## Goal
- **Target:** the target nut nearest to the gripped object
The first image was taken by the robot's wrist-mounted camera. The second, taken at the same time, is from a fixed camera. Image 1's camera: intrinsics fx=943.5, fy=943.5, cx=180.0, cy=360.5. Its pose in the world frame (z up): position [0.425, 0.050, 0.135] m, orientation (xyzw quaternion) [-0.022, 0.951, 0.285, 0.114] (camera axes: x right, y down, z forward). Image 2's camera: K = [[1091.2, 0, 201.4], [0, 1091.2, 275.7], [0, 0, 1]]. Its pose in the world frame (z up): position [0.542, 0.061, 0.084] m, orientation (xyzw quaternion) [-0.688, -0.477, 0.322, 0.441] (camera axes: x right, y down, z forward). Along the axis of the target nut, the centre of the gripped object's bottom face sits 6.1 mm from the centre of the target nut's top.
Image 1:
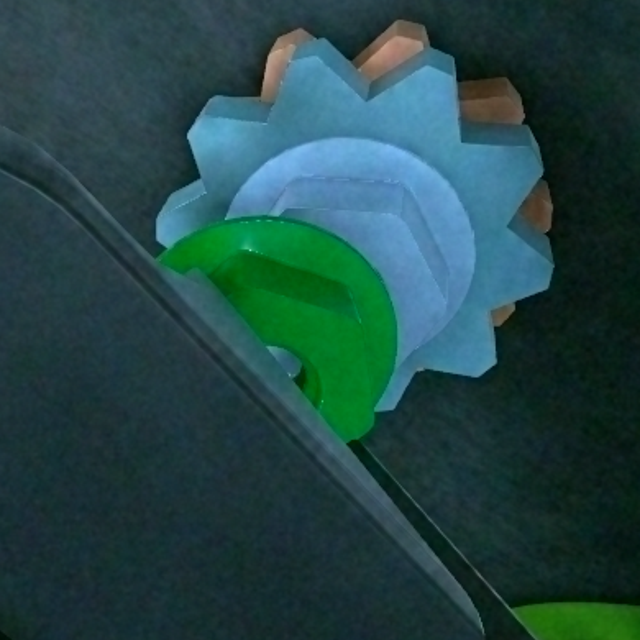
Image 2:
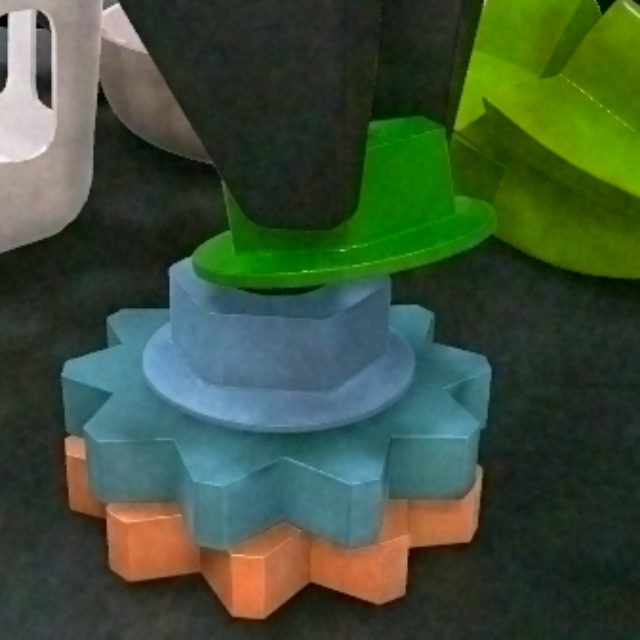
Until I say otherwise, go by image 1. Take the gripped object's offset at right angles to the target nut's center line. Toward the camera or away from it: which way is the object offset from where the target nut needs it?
Away

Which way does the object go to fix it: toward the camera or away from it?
Toward the camera, 5.4 mm.

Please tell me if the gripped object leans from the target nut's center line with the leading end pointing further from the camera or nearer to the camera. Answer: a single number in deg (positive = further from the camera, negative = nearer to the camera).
7

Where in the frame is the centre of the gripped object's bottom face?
(257, 344)

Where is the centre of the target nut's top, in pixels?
(334, 300)

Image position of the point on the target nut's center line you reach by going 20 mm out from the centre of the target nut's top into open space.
(316, 389)

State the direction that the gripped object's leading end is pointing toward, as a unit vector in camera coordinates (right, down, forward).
[0.01, -0.47, 0.88]

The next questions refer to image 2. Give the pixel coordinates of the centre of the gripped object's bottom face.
(342, 246)

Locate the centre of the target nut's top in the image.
(279, 272)

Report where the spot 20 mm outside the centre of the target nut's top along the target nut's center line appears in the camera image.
(280, 111)

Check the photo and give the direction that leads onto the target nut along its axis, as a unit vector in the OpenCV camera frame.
[0.02, 0.91, 0.40]

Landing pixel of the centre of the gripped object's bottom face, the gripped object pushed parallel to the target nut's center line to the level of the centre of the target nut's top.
(340, 295)

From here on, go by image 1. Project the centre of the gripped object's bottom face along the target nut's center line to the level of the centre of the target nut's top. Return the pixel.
(264, 320)
